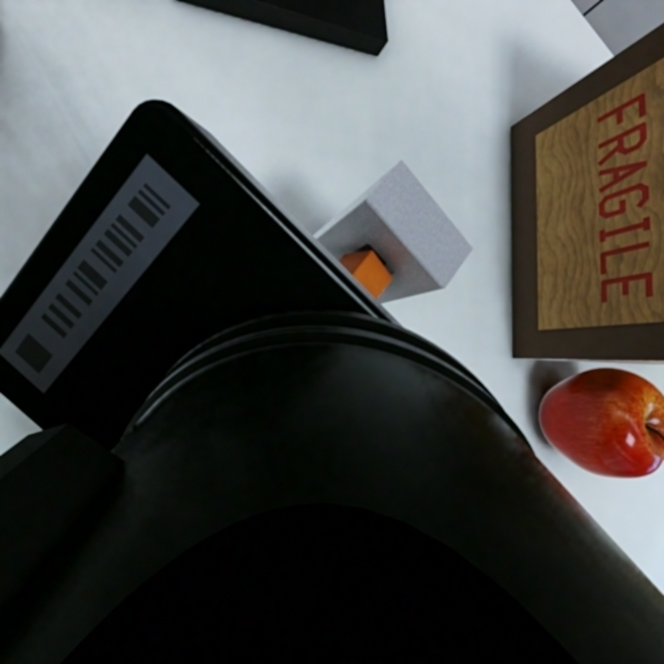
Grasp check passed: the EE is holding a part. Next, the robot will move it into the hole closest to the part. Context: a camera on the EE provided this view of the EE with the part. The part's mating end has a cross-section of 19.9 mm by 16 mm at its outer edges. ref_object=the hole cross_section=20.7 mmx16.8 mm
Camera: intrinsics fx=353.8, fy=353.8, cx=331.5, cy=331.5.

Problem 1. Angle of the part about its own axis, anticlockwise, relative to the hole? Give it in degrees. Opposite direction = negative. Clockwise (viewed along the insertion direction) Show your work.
Across its leading end, its midline runs from x=357, y=250 to x=379, y=279
Matched to the hole, that would run from x=355, y=251 to x=381, y=278
So it's rolled about 12° clockwise
=> -12
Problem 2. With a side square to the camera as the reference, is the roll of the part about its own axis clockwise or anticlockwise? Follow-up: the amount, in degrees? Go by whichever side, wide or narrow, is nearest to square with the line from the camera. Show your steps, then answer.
Across its leading end, its midline runs from x=357, y=250 to x=379, y=279
Square to the camera, that would run from x=354, y=253 to x=383, y=277
So it's rolled about 26° clockwise
=> 26° clockwise
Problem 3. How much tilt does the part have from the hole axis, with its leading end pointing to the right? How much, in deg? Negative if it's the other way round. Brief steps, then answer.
Leading end at x=368, y=265
10 mm back along its center line: x=354, y=282
If it were straight, that would be at x=355, y=281
The difference has a component of 0.1 px to the left
At about 2.43 px/mm, that's 0.1 / 2.43 = 0.0 mm
Its rear end leans asin(0.0 / 10) = 0° that way
=> 0
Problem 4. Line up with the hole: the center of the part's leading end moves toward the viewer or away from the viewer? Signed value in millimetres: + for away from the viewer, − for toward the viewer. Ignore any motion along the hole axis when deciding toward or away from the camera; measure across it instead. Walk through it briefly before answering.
Leading end at x=368, y=265, hole at x=369, y=264
Gap along the axis ≈ 2.3 mm
Pushed straight in, it lands at x=371, y=261
Its miss has a component of 3.6 px toward the viewer
Scale that way ≈ 1.22 px/mm
Offset = 3.6 / 1.22 = 3.0 mm
=> 3.0
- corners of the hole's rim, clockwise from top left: x=345, y=256, x=368, y=242, x=395, y=273, x=370, y=282
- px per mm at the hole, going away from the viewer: 1.2
